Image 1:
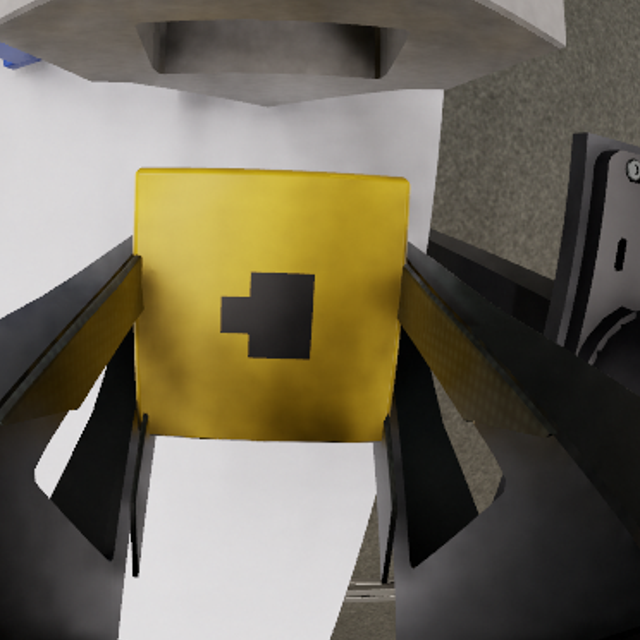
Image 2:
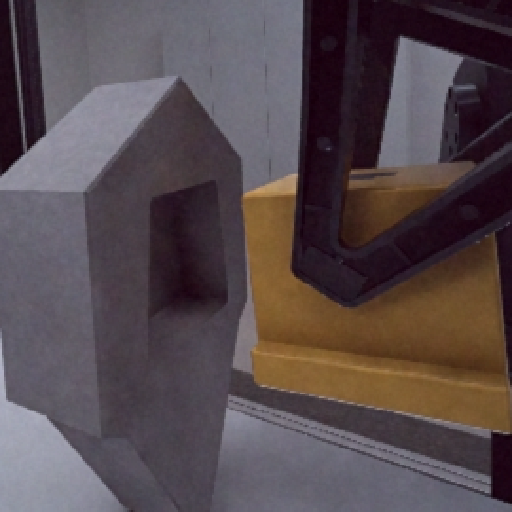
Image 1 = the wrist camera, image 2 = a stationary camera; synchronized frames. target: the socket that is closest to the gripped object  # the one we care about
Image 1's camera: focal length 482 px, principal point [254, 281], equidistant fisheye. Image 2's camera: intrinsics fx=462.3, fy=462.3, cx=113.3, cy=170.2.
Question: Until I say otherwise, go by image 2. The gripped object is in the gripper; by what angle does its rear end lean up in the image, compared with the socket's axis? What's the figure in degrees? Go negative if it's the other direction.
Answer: 4

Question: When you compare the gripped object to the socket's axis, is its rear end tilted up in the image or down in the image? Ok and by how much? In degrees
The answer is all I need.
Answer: Up, 4°

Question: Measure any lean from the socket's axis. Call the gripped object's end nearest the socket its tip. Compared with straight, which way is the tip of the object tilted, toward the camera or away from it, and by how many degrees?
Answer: Away from the camera, 2°

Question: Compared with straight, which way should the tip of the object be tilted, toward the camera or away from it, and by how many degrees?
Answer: Toward the camera, 2°
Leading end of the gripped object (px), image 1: [271, 176]
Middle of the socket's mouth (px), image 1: [271, 52]
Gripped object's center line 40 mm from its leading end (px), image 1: [263, 370]
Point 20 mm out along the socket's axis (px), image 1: [269, 148]
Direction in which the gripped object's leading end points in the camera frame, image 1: [0.03, -0.99, -0.16]
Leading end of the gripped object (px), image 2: [277, 262]
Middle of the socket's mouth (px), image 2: [191, 260]
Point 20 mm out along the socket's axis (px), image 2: [256, 268]
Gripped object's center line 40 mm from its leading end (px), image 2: [457, 268]
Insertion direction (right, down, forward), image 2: [-0.82, 0.01, 0.58]
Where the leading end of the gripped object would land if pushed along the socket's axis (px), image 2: [191, 253]
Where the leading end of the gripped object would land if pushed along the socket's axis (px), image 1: [273, 49]
